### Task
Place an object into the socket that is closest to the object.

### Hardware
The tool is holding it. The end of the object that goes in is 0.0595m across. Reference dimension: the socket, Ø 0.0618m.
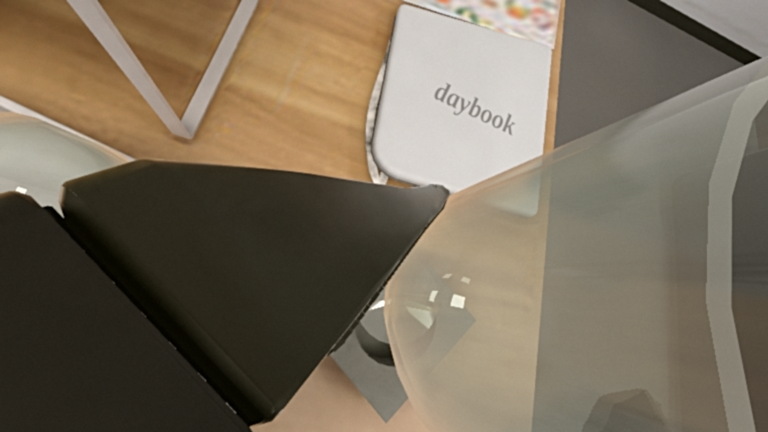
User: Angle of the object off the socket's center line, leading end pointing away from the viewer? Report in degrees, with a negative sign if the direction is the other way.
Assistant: 3.4

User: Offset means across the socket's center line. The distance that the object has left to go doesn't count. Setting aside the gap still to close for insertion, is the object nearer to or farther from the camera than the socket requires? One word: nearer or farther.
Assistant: nearer

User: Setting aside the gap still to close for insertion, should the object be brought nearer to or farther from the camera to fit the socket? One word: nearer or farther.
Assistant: farther

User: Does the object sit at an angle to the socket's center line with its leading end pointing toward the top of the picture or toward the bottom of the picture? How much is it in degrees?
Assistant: Up, 1.0°
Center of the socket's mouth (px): (396, 320)
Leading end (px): (397, 298)
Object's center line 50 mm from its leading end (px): (420, 301)
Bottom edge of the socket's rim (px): (388, 366)
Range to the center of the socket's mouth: 23.7 cm
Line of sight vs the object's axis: 14.4°
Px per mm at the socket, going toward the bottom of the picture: 1.4
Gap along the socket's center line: 1.32 cm
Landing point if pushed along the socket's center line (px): (392, 298)
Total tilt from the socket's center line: 3.5°
